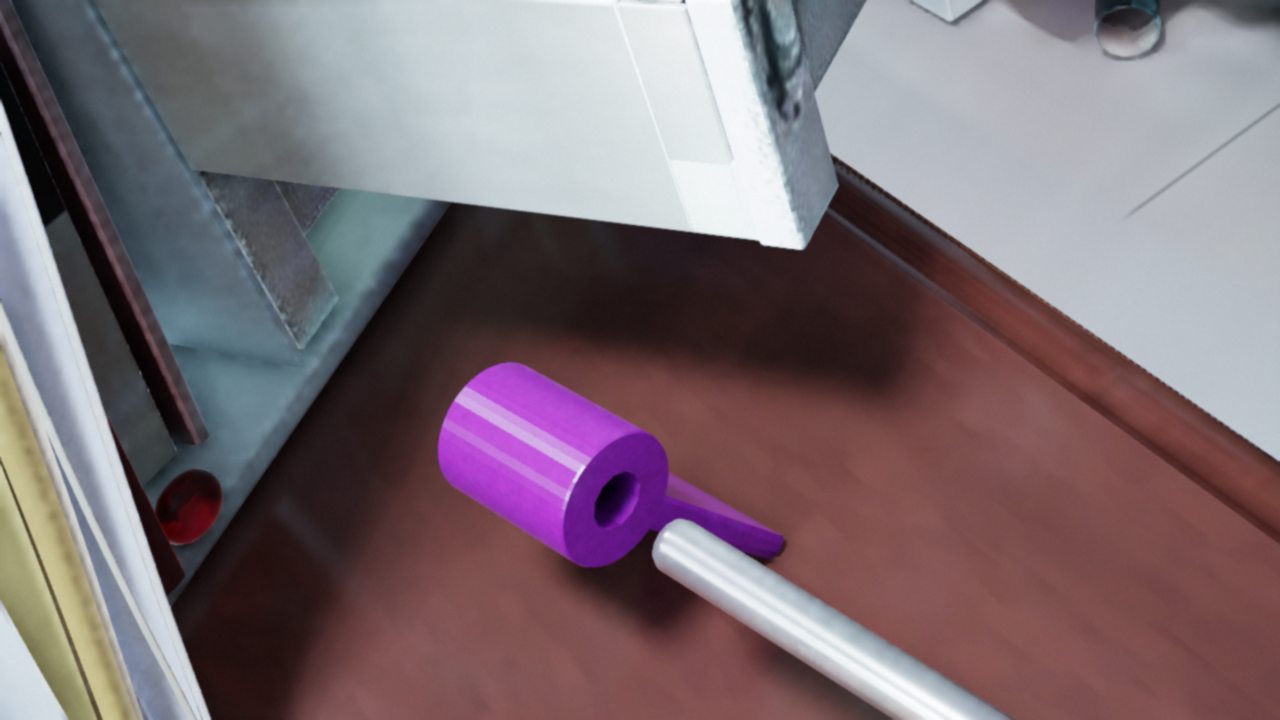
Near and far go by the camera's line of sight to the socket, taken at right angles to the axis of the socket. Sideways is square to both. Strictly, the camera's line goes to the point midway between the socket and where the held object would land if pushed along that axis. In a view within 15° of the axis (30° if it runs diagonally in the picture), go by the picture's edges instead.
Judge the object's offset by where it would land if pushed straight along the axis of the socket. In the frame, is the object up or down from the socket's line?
It's down from the line in the frame.

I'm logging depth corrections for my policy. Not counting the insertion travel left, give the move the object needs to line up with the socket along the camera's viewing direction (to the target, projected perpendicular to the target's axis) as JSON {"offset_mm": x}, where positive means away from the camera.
{"offset_mm": 1.2}

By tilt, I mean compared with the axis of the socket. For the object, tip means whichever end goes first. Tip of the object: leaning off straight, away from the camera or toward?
Toward

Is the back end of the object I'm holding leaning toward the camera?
No.
